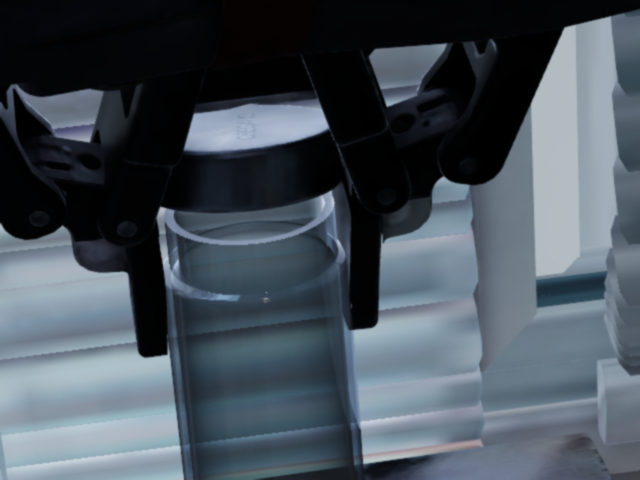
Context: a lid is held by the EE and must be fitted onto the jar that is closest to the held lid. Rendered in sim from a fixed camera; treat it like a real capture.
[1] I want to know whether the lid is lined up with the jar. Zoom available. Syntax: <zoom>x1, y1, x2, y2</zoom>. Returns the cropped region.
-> <zoom>70, 20, 400, 350</zoom>
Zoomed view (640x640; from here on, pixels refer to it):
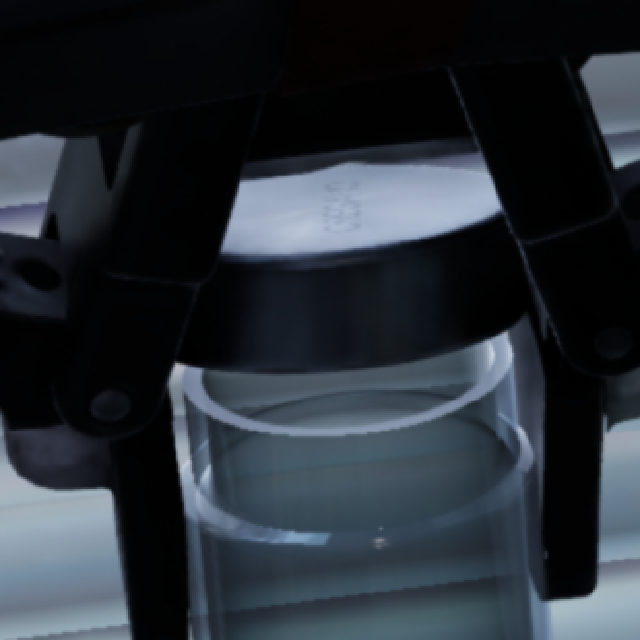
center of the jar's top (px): [347, 364]
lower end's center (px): [337, 321]
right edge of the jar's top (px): [513, 349]
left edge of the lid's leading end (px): [146, 339]
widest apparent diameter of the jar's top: 330 px
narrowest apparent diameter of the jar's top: 135 px
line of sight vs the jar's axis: 66 degrees
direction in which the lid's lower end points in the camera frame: [0.08, 0.96, 0.28]
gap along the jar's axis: 4.0 mm
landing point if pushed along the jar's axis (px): [340, 353]
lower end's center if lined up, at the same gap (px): [344, 333]
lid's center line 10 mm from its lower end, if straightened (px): [330, 242]
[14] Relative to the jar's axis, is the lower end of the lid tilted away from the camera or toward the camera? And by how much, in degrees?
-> toward, 9 degrees
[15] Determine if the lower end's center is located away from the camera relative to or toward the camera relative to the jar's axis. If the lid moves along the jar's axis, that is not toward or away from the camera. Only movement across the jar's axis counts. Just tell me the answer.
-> away
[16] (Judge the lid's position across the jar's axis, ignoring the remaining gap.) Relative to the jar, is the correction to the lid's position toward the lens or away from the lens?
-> Toward the lens
